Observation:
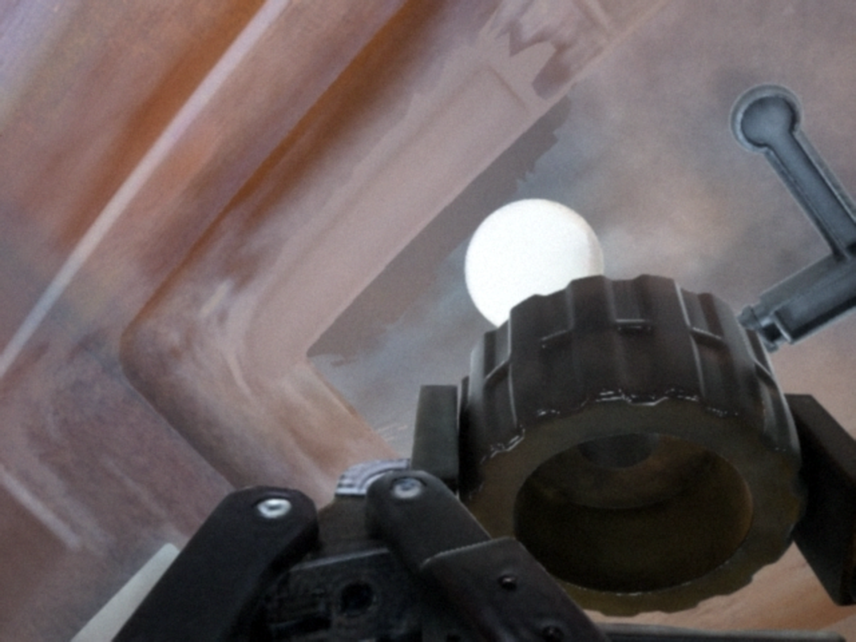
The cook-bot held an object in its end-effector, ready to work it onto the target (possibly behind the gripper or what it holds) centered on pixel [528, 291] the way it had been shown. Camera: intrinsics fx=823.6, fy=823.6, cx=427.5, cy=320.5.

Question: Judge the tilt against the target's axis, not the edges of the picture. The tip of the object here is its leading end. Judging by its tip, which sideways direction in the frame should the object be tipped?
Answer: Right
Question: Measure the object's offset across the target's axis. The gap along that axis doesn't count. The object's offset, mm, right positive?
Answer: 20.6 mm
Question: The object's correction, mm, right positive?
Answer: -20.6 mm
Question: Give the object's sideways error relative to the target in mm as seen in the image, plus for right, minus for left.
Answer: +20.6 mm
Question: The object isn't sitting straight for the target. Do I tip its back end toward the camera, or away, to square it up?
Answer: Toward
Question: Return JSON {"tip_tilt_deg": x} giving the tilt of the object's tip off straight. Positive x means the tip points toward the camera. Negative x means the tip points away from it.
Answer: {"tip_tilt_deg": 13}
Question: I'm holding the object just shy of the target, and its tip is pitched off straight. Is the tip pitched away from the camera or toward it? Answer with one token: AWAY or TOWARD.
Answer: TOWARD
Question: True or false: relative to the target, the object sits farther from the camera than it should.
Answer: True
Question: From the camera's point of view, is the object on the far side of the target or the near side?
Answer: The far side
